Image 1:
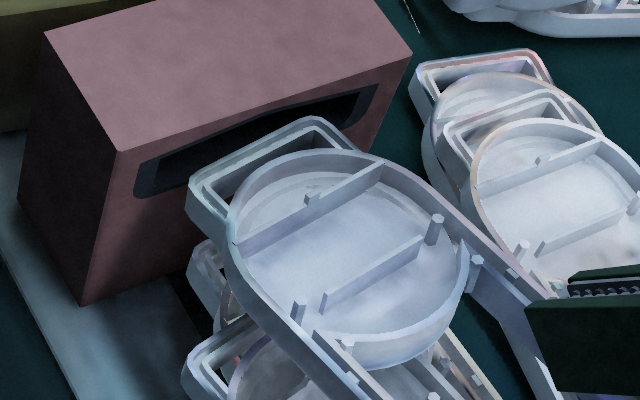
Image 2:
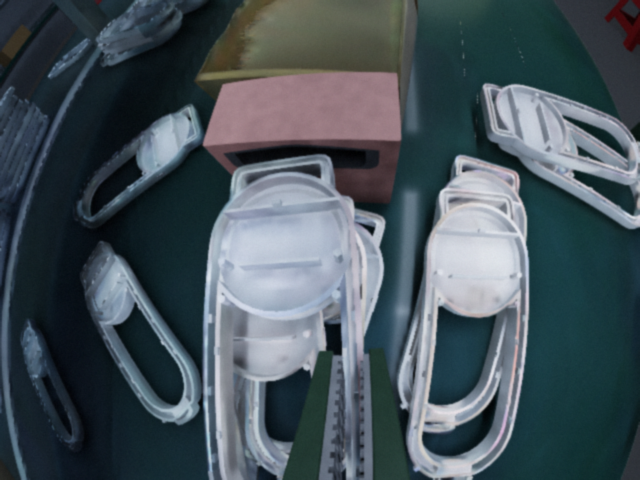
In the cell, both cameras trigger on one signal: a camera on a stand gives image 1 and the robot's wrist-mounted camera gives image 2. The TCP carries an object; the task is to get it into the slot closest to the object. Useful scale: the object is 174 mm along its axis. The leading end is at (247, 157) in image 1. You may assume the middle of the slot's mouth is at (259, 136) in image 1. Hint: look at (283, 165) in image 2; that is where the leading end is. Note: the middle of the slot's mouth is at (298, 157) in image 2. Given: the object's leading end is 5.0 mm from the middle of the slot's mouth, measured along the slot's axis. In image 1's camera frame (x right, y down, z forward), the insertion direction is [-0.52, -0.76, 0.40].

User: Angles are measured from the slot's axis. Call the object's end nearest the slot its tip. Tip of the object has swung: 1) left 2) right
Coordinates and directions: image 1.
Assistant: 1

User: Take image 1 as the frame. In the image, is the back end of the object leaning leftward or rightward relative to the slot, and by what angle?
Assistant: Rightward, 11°

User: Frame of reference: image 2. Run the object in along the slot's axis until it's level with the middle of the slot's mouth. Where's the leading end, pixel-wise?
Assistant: (284, 156)

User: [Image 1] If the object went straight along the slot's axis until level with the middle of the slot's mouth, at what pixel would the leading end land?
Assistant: (238, 143)

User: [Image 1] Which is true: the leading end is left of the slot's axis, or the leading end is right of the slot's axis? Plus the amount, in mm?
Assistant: Left, 5.8 mm

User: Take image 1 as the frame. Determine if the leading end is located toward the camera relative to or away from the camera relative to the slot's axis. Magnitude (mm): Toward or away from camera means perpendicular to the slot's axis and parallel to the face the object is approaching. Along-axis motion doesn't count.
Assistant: Toward, 4.0 mm

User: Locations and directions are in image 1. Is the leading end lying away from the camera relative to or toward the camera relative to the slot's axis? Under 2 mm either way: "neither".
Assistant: Toward

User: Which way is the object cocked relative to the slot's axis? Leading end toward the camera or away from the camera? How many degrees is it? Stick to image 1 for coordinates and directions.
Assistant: Away, 2 degrees

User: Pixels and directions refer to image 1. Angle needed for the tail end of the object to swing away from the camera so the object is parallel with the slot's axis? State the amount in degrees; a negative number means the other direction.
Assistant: 2

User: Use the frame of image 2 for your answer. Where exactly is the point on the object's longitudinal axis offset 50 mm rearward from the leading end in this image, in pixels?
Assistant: (280, 265)

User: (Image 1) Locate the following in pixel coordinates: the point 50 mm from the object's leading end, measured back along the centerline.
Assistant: (371, 277)

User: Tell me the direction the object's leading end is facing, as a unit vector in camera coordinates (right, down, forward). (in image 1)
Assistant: [-0.66, -0.63, 0.42]

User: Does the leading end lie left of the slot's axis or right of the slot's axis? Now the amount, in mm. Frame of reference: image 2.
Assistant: Left, 6.8 mm

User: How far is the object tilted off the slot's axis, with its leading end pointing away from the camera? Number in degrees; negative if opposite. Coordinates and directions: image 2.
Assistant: 10

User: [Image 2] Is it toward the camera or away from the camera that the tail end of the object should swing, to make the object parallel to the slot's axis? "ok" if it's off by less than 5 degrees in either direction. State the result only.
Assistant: Away
